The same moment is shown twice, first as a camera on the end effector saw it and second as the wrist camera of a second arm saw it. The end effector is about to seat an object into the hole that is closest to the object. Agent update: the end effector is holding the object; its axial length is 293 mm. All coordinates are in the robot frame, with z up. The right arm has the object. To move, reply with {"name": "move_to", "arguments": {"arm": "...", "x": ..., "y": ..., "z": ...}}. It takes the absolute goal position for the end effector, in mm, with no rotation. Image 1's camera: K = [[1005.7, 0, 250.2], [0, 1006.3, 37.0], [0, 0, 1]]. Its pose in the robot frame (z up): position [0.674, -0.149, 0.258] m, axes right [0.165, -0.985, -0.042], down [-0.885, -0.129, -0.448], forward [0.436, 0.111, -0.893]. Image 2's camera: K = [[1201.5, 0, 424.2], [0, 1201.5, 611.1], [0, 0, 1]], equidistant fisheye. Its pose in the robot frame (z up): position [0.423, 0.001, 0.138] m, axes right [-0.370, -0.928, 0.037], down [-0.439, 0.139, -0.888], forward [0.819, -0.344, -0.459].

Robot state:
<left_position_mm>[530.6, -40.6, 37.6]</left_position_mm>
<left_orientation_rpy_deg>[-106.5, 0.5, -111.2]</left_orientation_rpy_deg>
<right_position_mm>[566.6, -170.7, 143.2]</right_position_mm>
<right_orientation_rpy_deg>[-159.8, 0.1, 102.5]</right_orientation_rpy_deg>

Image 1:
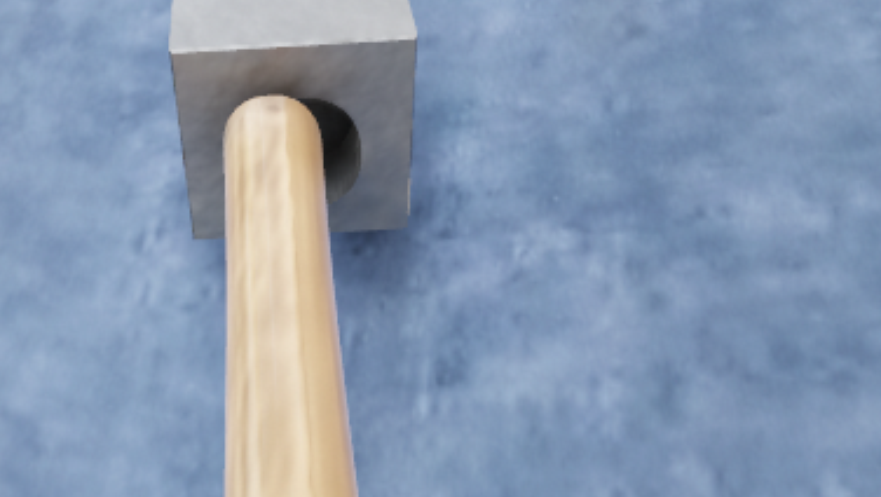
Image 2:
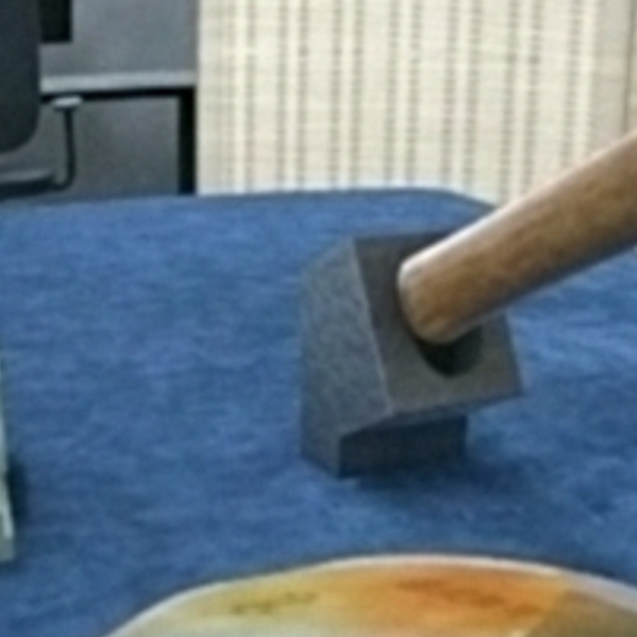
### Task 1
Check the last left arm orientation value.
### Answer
[-106.5, 0.5, -111.2]
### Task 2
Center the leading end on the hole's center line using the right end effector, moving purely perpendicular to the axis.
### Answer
{"name": "move_to", "arguments": {"arm": "right", "x": 564.6, "y": -177.5, "z": 136.7}}
